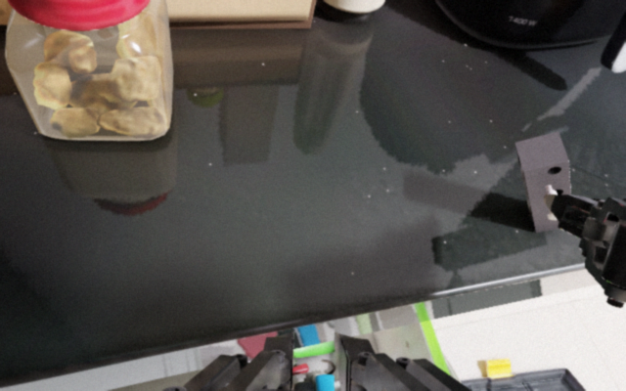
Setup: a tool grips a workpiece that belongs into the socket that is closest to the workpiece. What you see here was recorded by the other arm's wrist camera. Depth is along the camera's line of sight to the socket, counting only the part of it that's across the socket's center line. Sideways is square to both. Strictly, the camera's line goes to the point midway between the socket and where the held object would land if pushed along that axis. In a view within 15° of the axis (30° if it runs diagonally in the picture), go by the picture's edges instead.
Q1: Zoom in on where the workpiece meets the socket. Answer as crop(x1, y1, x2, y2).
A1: crop(490, 120, 590, 220)
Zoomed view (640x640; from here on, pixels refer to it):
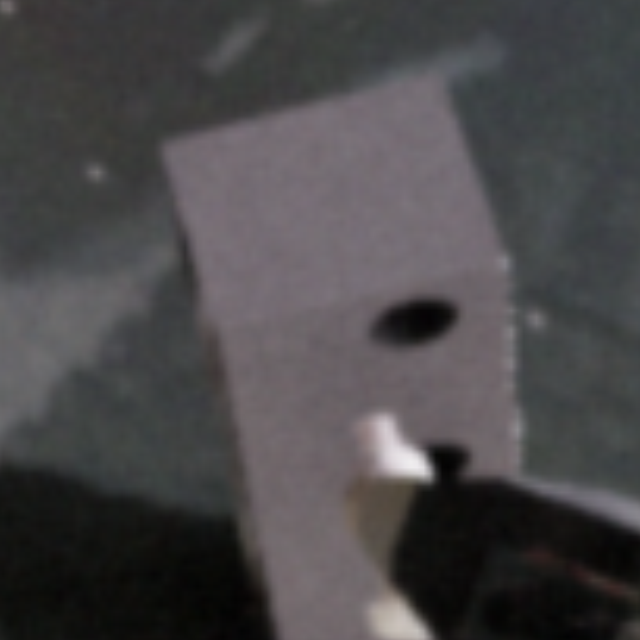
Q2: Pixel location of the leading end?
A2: (373, 422)
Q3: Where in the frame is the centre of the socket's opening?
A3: (413, 323)
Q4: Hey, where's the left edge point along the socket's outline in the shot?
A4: (369, 336)
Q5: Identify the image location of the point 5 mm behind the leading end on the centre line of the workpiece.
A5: (385, 462)
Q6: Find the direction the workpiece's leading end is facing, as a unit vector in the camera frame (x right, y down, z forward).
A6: [0.04, -0.84, 0.55]
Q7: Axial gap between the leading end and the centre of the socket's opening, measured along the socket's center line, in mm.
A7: 6.8 mm
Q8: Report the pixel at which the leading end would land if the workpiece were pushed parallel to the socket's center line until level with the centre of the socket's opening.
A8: (356, 369)
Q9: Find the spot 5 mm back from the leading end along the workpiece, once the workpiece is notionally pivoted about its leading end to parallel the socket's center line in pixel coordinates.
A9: (386, 462)
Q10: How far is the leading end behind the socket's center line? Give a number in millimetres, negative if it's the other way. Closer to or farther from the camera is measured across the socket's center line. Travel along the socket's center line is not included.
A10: 5.6
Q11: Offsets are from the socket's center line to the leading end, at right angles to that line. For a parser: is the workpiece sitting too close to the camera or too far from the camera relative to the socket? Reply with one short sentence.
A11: It is too far from the camera.
